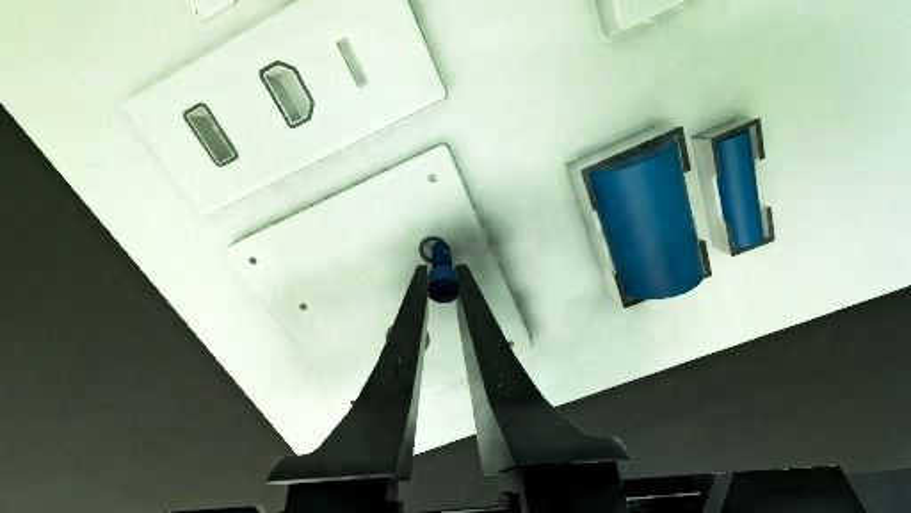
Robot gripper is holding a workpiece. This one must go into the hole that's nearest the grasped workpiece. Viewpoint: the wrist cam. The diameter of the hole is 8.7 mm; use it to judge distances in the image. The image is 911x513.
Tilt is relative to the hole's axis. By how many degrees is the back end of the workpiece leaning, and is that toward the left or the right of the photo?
5°, toward the right.
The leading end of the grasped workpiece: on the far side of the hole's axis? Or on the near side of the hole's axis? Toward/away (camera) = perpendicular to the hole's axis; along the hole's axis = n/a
Near side
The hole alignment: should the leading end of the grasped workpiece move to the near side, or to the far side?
Far side
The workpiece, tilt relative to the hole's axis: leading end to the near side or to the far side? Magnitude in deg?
13 degrees to the near side
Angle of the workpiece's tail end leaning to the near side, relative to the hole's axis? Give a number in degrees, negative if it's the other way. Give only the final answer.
-13
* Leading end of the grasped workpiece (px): [440, 248]
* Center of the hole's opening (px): [433, 249]
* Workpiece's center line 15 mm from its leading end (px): [441, 269]
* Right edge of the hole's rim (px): [443, 251]
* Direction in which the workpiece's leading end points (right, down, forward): [-0.07, -0.56, 0.82]
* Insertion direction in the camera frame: [-0.01, -0.36, 0.93]
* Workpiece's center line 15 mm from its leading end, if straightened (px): [439, 261]
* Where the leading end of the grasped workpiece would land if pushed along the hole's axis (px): [440, 247]
